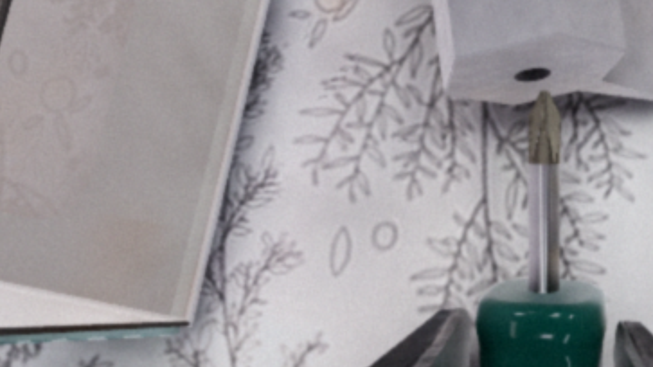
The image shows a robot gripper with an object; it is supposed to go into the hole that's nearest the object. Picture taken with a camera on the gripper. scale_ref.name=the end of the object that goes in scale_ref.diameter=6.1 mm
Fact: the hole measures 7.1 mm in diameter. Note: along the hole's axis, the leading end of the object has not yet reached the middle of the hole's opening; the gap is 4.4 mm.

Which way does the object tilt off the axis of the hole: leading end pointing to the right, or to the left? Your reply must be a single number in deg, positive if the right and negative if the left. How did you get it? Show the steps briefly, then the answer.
Leading end at (544, 90)
50 mm back along its center line: (543, 351)
If it were straight, that would be at (584, 363)
The difference has a component of 40.6 px to the left
At about 5.37 px/mm, that's 40.6 / 5.37 = 7.6 mm
Its back end leans asin(7.6 / 50) = 9° that way, so its leading end points to the right
Answer: 9
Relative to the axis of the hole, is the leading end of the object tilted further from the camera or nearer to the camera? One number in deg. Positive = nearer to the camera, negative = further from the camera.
16
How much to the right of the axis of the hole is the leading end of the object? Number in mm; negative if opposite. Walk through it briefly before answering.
Leading end at (544, 90), hole at (532, 75)
Gap along the axis ≈ 4.4 mm
Pushed straight in, it lands at (541, 67)
Its miss has a component of 9.8 px to the right
Scale that way ≈ 5.35 px/mm
Offset = 9.8 / 5.35 = 1.8 mm
Answer: 1.8
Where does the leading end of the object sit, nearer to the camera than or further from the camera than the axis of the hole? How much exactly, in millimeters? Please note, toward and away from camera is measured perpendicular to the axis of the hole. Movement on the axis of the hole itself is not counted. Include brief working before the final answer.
Leading end at (544, 90), hole at (532, 75)
Gap along the axis ≈ 4.4 mm
Pushed straight in, it lands at (541, 67)
Its miss has a component of 5.9 px nearer to the camera
Scale that way ≈ 1.82 px/mm
Offset = 5.9 / 1.82 = 3.2 mm
Answer: Nearer, 3.2 mm
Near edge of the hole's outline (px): (531, 68)
